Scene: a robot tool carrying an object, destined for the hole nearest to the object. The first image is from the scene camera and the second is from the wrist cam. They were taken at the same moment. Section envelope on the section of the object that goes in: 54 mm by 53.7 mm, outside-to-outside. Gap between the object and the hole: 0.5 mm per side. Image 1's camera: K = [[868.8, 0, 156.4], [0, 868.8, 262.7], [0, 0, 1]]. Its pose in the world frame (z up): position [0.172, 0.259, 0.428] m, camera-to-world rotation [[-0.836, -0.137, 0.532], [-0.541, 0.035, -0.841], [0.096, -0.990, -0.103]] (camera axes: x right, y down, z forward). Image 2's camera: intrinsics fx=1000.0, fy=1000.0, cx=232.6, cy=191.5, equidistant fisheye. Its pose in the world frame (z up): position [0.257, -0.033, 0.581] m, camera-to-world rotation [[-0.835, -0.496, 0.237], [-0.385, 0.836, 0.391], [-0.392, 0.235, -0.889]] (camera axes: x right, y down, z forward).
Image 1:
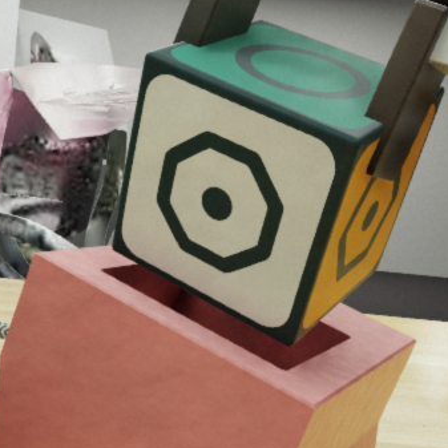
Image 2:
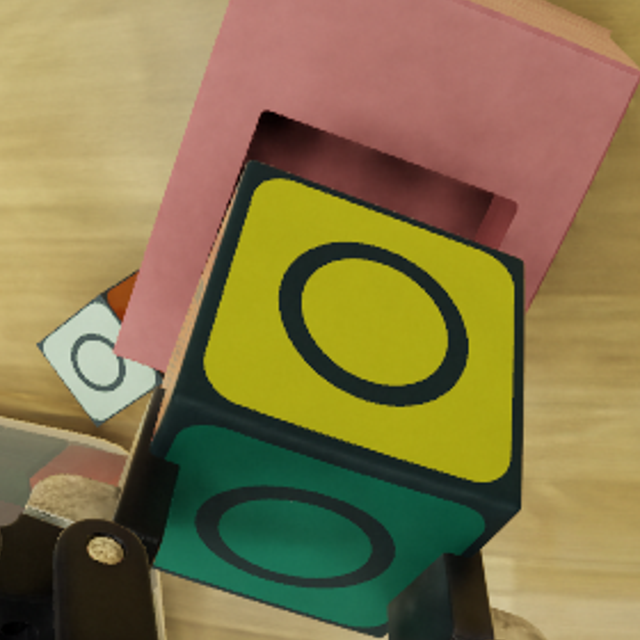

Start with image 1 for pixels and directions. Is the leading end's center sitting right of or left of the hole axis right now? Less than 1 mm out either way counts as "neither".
neither
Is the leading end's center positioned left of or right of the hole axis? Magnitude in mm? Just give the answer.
Left, 1 mm
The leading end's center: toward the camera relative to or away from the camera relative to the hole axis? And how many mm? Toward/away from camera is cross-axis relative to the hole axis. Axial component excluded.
0 mm
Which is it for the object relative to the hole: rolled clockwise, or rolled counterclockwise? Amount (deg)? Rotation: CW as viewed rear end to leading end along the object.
Clockwise, 1 degree
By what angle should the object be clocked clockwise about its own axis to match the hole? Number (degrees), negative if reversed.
-1
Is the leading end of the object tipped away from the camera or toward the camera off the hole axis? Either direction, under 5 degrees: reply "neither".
Away
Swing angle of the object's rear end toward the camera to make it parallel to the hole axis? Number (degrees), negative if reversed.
-17
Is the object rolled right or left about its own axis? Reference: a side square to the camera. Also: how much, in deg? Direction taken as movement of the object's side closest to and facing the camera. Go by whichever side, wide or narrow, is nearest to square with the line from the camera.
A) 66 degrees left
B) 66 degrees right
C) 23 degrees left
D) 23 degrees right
C
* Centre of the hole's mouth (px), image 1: (232, 305)
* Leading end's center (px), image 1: (248, 261)
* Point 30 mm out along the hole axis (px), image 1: (274, 202)
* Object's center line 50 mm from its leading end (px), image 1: (298, 84)
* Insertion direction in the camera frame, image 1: [-0.34, 0.90, 0.26]
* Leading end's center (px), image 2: (340, 302)
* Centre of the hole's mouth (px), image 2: (344, 273)
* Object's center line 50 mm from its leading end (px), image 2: (297, 519)
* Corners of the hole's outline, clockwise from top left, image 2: (262, 108), (521, 203), (414, 416), (179, 335)
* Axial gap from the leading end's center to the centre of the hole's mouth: 13 mm
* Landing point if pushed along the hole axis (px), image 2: (342, 272)
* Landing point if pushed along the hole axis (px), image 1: (230, 304)
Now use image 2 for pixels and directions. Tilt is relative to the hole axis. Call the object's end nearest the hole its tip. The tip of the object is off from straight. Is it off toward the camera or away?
toward
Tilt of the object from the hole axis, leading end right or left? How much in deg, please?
Right, 5 degrees
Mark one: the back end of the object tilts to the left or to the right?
left
